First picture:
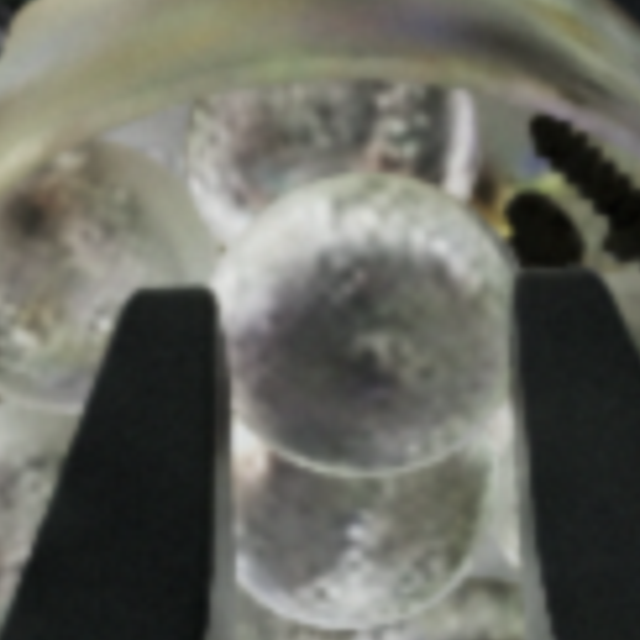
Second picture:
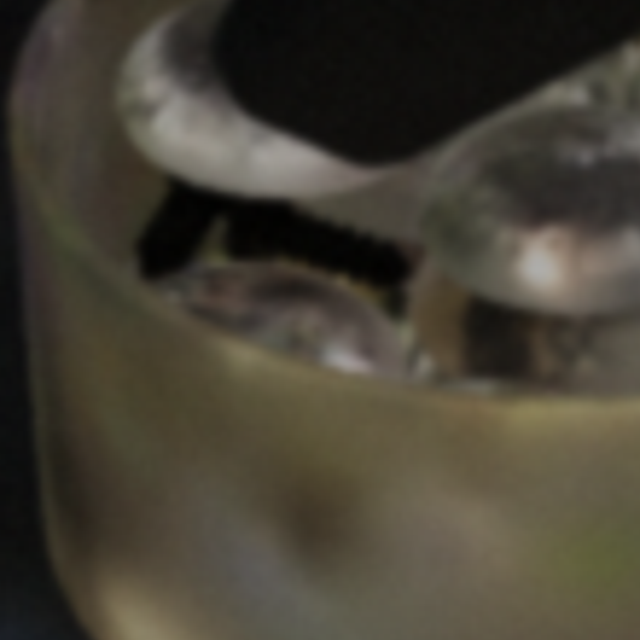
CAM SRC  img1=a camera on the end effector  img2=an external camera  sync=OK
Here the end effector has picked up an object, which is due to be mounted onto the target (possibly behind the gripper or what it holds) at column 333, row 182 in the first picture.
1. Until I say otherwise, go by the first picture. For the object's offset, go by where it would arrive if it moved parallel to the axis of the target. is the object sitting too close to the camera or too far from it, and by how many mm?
too far from the camera, 1.9 mm

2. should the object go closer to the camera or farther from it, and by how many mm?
closer to the camera, 1.9 mm

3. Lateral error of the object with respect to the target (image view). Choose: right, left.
Right
